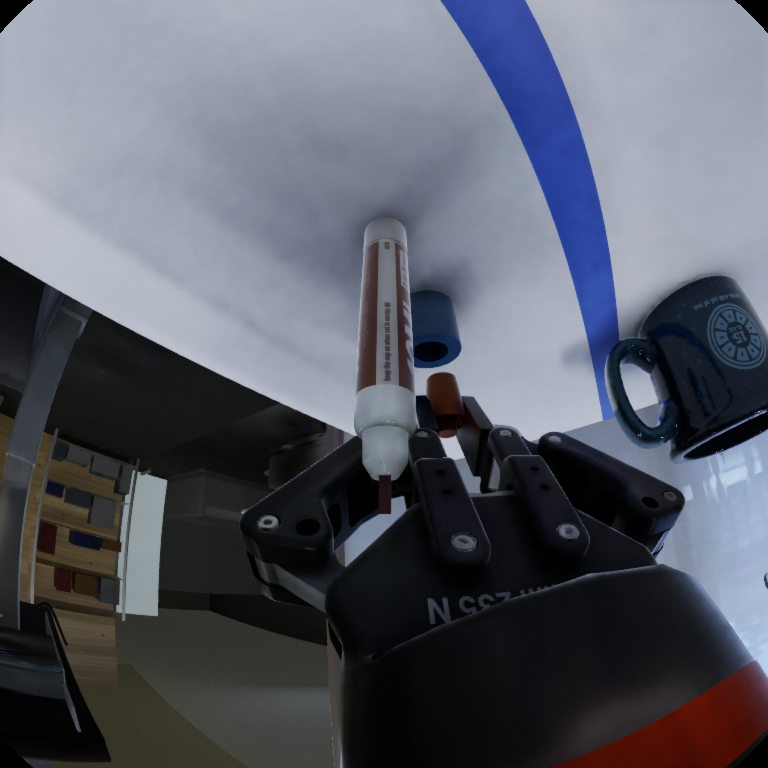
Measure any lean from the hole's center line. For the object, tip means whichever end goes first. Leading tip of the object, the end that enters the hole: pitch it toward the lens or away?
Toward the lens
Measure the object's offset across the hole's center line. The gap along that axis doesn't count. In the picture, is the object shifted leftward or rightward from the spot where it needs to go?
It's shifted rightward.
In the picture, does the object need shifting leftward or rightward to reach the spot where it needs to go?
It needs shifting leftward.
